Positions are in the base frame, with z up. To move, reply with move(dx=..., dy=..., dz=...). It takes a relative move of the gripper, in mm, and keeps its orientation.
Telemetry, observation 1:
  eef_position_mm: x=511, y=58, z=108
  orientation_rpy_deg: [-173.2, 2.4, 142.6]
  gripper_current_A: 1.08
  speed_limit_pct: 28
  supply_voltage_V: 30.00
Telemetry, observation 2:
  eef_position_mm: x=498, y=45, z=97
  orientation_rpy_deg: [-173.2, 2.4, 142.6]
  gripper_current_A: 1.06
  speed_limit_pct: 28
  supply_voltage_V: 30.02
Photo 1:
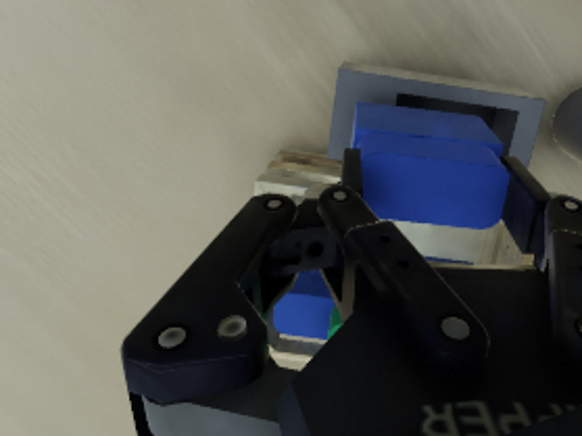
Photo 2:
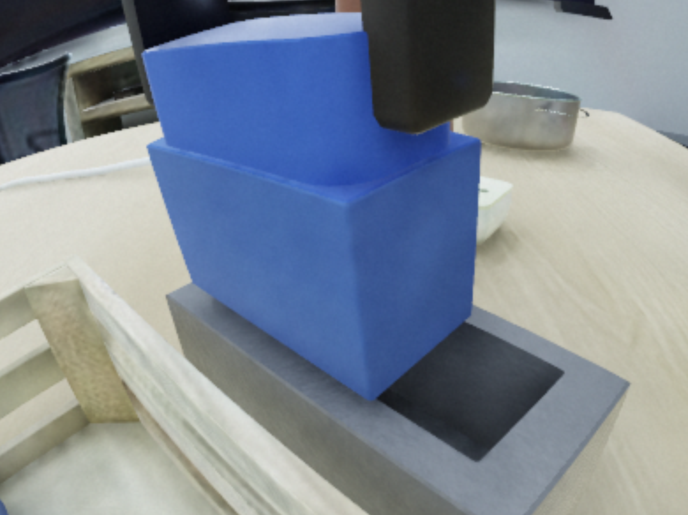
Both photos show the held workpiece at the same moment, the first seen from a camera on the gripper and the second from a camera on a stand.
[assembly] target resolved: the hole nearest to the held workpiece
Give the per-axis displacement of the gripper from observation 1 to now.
x=-13, y=-13, z=-11
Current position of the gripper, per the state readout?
x=498, y=45, z=97
